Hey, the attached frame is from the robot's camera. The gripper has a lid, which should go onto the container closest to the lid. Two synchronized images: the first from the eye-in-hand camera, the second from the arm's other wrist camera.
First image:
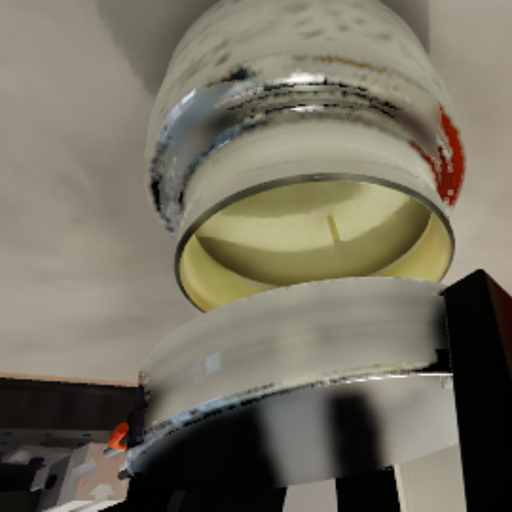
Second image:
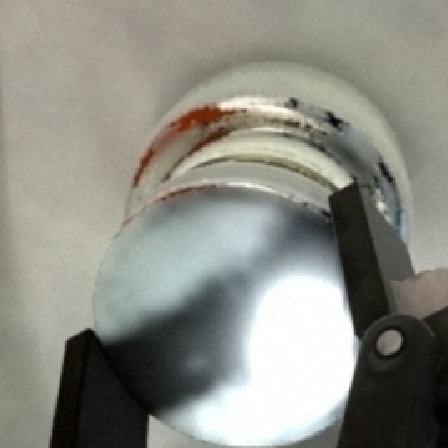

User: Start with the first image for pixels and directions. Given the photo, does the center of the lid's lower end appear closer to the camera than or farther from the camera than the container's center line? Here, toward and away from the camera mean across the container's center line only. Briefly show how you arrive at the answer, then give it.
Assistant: The first image: leading end at (328, 368), container at (322, 276)
The second image: leading end at (247, 296), container at (254, 268)
Let g be the gap along the axis, d the offset away from the first image's camera, and s the offset to the right in the first image
s ≈ -0.3 mm
In the first image it looks 17.2 mm out along the axis: 0.84 g + 0.54 d = 17.2
In the second image it looks 6.3 mm out along the axis: 0.45 g - 0.89 d + 0.02 s = 6.3
Solving: g = 18.9 mm, d = 2.5 mm
=> Farther

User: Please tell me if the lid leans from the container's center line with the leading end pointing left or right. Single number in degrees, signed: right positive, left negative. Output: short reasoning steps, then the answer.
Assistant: Leading end at (328, 368)
10 mm back along its center line: (335, 427)
If it were straight, that would be at (333, 427)
The difference has a component of 1.8 px right
At about 5.88 px/mm, that's 1.8 / 5.88 = 0.3 mm
Its rear end leans asin(0.3 / 10) = 2° that way, so its leading end points left
=> -2
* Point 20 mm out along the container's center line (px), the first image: (330, 370)
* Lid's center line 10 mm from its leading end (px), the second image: (239, 317)
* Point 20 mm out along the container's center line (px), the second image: (243, 307)
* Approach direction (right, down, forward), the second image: [0.07, -0.34, 0.94]
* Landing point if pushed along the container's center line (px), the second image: (257, 260)
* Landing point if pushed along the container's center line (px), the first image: (321, 282)

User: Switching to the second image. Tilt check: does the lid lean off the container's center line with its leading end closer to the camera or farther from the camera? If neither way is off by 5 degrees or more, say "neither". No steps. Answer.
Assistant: neither
